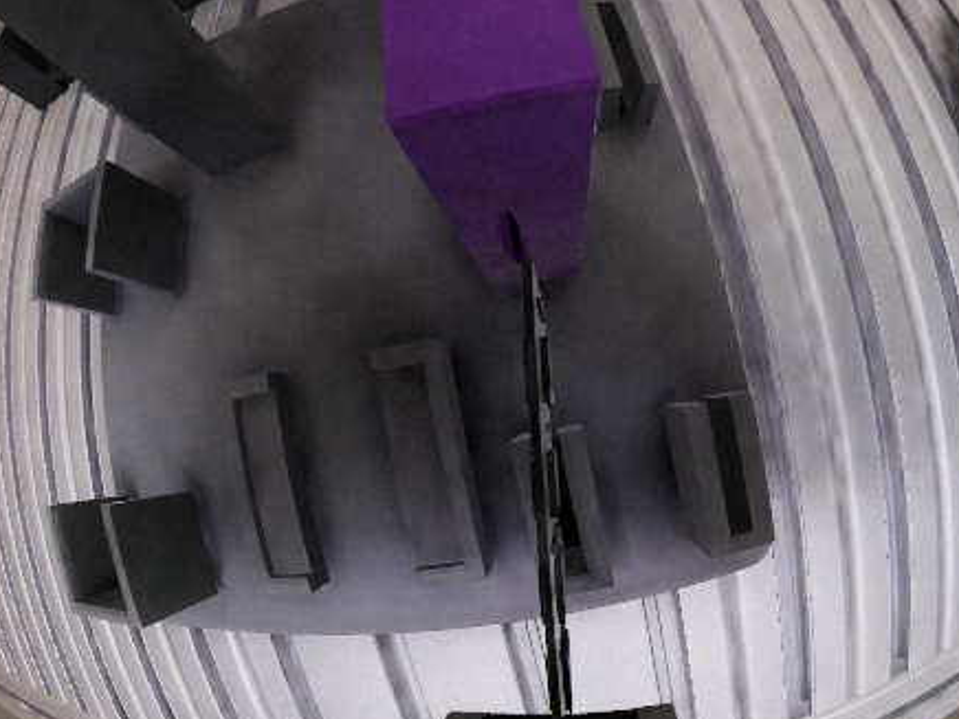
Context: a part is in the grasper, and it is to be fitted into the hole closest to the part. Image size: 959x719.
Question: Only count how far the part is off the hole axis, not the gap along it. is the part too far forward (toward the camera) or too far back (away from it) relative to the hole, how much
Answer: too far forward, 18.8 mm
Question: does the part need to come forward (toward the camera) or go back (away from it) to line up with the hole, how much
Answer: back, 18.8 mm
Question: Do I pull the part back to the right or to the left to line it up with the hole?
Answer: left
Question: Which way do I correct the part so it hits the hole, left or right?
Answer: left
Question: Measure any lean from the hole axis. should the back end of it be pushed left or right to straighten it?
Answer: right
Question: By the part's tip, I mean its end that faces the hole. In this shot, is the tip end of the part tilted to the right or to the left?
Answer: It's tilted to the right.
